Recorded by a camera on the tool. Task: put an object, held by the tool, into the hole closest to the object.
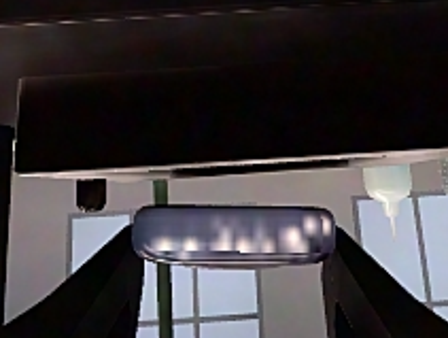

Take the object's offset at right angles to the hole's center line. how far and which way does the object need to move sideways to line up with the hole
7.6 mm right
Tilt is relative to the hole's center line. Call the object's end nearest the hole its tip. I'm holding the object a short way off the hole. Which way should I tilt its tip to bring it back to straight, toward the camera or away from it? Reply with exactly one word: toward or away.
toward
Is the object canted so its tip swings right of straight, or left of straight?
Right
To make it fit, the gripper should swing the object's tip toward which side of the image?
Left
